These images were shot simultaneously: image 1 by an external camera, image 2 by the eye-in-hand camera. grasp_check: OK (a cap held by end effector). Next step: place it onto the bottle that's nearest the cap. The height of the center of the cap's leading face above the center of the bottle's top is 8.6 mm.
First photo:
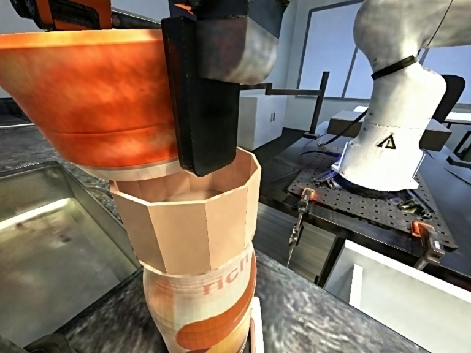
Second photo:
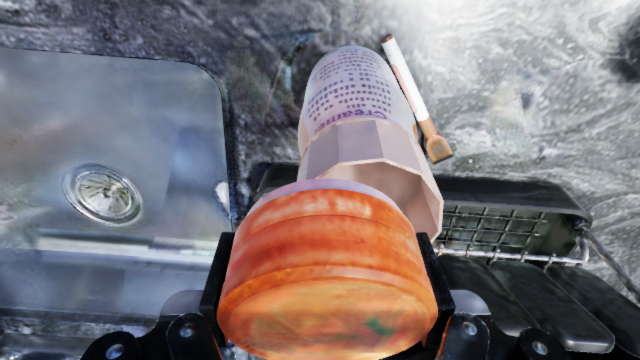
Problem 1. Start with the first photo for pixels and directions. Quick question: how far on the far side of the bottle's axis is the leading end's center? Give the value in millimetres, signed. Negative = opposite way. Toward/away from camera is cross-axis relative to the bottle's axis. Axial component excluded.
+14
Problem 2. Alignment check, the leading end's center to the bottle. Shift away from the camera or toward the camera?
toward
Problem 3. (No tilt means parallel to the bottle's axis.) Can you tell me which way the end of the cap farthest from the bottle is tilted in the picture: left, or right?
Left
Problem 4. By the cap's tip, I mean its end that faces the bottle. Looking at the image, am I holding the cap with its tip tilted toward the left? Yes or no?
No
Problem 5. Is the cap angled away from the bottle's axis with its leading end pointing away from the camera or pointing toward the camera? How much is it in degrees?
away, 8 degrees
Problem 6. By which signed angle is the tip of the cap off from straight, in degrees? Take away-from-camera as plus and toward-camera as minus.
+8°
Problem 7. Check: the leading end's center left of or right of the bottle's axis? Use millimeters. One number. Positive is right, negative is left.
-11
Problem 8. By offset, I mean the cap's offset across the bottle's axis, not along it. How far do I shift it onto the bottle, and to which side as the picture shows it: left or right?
11 mm to the right
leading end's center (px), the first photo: (161, 137)
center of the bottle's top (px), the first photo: (190, 162)
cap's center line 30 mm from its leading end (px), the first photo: (137, 64)
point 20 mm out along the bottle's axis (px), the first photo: (185, 117)
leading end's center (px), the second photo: (324, 236)
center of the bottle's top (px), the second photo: (366, 222)
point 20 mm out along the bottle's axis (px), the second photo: (370, 257)
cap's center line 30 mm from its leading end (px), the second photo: (326, 306)
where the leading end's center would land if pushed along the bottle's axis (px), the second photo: (324, 222)
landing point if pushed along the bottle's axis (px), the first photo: (165, 154)
